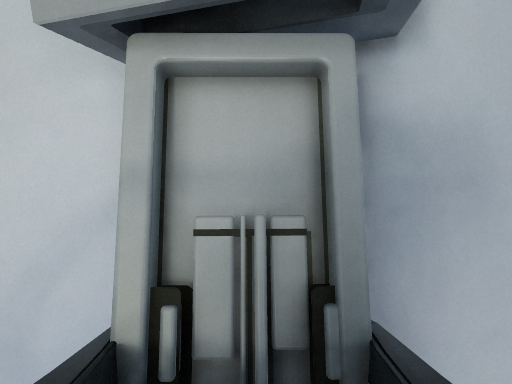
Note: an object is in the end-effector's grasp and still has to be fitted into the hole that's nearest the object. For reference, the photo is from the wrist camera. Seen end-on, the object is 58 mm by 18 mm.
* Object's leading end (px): (242, 50)
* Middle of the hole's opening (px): (240, 18)
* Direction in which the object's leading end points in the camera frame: [-0.01, -0.98, 0.17]
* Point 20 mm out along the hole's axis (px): (248, 98)
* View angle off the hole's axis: 70.5°
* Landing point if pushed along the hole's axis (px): (239, 29)
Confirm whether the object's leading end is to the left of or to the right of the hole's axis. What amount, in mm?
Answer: 0.3 mm left
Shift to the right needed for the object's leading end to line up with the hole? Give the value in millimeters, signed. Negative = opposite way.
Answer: 0.3
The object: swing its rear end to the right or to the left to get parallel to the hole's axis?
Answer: Right
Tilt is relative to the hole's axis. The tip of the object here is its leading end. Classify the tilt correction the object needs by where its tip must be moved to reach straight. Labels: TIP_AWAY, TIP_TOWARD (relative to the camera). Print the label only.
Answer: TIP_TOWARD
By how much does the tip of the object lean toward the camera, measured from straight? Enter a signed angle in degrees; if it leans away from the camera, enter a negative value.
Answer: -15.4°
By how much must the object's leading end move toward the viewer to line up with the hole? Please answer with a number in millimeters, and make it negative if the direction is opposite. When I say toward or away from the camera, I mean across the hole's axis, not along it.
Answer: 8.5
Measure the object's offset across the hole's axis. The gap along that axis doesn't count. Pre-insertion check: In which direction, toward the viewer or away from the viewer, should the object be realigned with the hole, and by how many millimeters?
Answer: Toward the viewer, 8.5 mm
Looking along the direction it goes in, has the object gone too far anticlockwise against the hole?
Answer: No
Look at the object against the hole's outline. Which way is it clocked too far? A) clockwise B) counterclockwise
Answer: A
